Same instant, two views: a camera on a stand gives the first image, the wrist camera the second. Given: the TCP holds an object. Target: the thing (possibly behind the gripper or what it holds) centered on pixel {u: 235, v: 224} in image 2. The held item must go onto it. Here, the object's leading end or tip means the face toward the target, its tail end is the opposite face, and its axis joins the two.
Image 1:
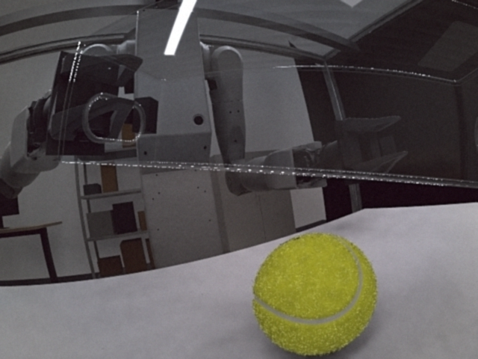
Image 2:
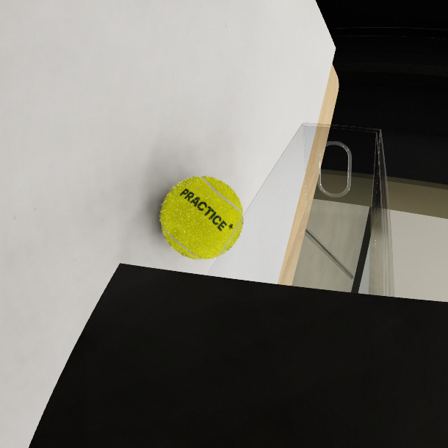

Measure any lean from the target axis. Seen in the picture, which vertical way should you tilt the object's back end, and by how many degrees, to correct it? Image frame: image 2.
Down, 5°
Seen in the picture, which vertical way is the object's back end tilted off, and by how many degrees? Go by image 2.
Up, 5°
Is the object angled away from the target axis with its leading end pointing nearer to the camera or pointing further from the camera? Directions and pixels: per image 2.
nearer
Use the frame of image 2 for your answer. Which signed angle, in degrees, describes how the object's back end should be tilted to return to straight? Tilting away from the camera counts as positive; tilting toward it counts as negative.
-13°
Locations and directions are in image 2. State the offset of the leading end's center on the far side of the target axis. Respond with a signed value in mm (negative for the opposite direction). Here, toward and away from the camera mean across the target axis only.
2.2
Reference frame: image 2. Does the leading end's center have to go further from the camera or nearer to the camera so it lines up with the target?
nearer
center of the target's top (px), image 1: (308, 237)
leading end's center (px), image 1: (298, 171)
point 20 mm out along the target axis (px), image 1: (302, 197)
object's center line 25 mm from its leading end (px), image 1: (300, 119)
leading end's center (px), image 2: (275, 234)
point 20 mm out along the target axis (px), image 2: (258, 227)
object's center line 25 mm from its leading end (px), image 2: (310, 237)
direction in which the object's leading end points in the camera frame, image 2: [-0.97, -0.09, 0.23]
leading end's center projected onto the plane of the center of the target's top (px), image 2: (236, 227)
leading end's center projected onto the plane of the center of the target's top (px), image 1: (308, 238)
